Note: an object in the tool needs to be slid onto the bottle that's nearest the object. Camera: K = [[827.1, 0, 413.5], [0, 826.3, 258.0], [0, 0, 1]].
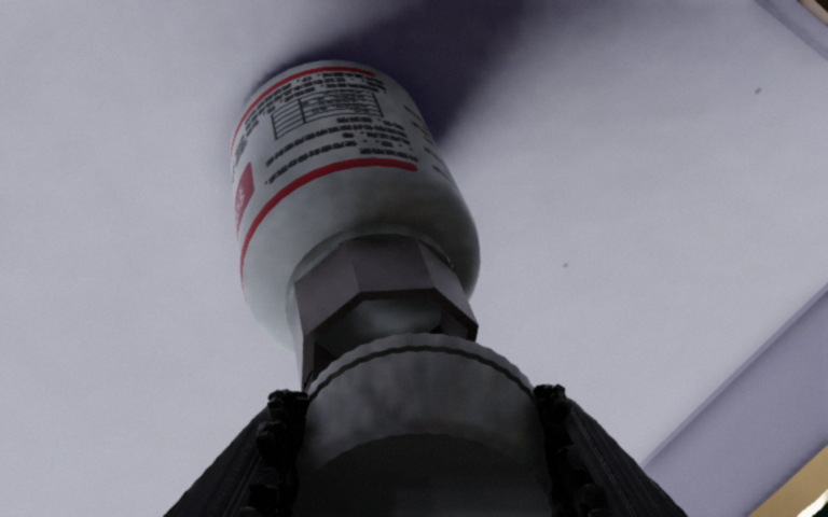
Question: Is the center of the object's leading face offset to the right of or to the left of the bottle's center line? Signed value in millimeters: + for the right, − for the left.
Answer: 1.2
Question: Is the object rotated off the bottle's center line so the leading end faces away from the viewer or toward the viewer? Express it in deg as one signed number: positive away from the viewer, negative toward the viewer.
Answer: 8
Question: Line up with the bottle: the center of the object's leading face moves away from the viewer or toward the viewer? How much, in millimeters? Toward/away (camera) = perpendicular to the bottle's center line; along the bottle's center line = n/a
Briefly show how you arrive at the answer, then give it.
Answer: Leading end at (421, 431), bottle at (390, 359)
Gap along the axis ≈ 11.2 mm
Pushed straight on, it lands at (402, 367)
Its miss has a component of 11.8 px away from the viewer
Scale that way ≈ 5.48 px/mm
Offset = 11.8 / 5.48 = 2.2 mm
Answer: toward, 2.2 mm
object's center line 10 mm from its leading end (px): (422, 493)
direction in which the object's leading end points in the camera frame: [0.00, -0.51, 0.86]
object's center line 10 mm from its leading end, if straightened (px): (442, 497)
